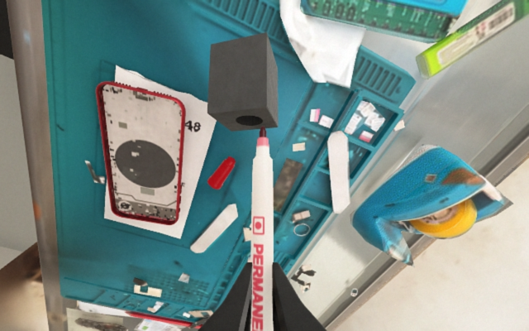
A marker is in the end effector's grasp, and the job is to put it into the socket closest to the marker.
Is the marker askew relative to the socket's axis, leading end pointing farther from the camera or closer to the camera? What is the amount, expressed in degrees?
Farther, 4°
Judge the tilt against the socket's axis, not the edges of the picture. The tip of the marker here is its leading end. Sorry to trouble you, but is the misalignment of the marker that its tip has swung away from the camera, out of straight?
Yes
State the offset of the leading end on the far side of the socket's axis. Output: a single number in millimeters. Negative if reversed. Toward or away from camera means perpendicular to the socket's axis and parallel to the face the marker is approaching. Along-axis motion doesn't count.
6.1
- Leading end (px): x=262, y=126
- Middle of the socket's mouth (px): x=249, y=120
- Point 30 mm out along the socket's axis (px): x=248, y=171
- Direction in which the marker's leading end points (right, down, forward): [0.00, -0.98, 0.22]
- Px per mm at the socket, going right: 1.7
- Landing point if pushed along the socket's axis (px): x=262, y=124
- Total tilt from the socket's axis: 4°
